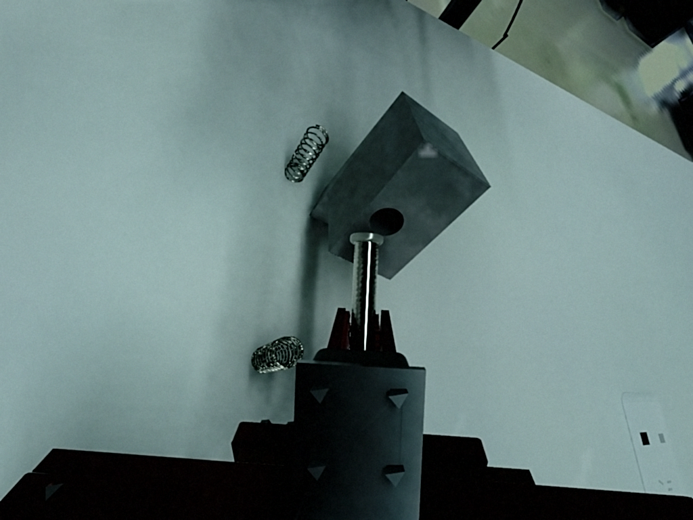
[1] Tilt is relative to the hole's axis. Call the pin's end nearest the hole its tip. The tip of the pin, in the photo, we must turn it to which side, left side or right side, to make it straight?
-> left
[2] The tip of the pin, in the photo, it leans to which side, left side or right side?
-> right
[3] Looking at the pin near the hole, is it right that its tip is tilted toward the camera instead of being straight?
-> Yes
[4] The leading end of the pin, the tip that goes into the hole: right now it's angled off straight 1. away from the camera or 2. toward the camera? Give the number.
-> 2
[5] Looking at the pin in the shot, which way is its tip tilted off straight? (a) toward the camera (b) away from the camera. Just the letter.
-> a
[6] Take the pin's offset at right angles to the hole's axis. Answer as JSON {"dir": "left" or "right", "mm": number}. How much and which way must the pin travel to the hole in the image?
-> {"dir": "right", "mm": 10.7}
